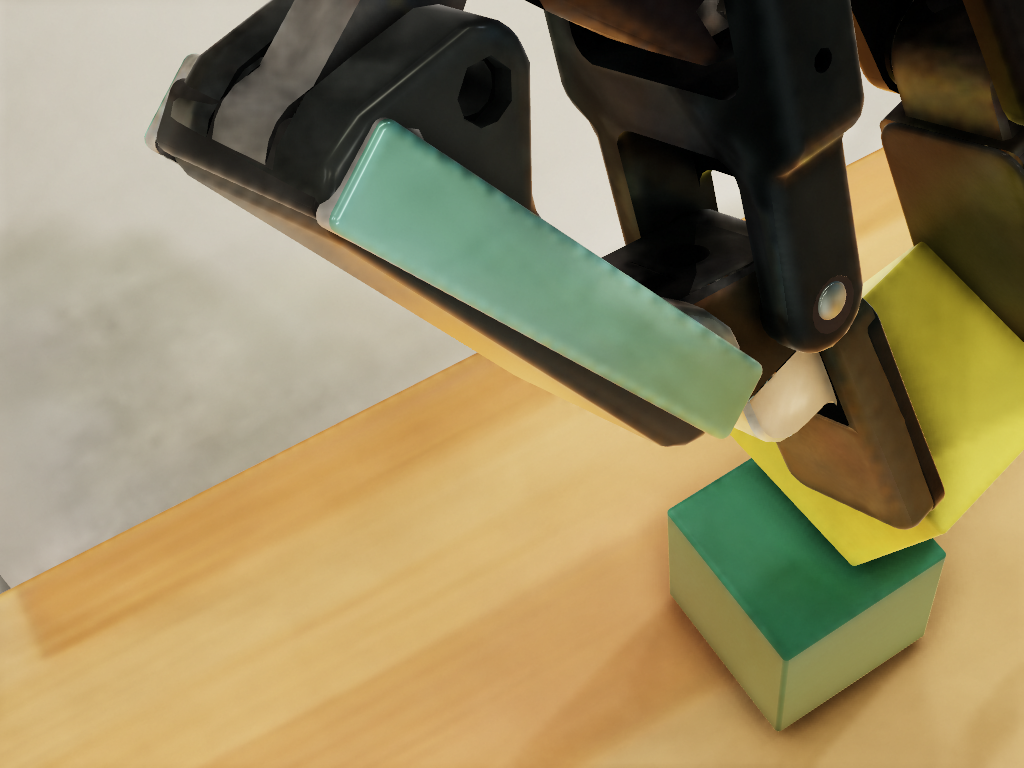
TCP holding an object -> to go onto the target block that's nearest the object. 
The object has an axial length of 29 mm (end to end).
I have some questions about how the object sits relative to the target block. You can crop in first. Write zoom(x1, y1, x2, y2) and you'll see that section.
zoom(424, 150, 1024, 750)
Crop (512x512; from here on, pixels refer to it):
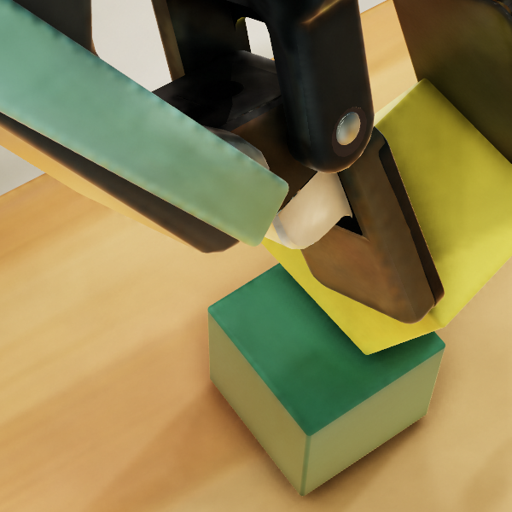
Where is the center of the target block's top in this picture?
x=324, y=325
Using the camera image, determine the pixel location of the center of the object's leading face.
x=362, y=238
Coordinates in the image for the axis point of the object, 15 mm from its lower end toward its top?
x=398, y=218
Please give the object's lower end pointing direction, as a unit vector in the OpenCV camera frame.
[-0.21, 0.25, 0.95]
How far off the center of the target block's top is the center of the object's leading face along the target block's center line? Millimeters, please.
7.5 mm
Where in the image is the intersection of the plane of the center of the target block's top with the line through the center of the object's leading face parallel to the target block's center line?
x=358, y=260
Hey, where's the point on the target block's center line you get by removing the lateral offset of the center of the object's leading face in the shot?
x=327, y=304
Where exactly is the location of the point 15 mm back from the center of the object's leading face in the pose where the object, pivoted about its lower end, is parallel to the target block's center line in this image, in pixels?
x=368, y=192
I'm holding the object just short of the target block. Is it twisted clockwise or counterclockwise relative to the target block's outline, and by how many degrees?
Counterclockwise, 13 degrees.
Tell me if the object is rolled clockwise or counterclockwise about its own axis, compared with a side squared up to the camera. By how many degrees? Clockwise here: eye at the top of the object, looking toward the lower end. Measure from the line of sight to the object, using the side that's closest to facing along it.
14° counterclockwise
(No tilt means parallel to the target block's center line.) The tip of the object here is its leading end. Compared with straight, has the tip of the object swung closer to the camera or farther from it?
farther
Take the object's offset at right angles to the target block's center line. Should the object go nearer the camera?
Yes
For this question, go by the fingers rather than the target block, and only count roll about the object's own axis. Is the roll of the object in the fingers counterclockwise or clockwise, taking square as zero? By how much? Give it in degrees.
1° clockwise
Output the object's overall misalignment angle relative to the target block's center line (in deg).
25
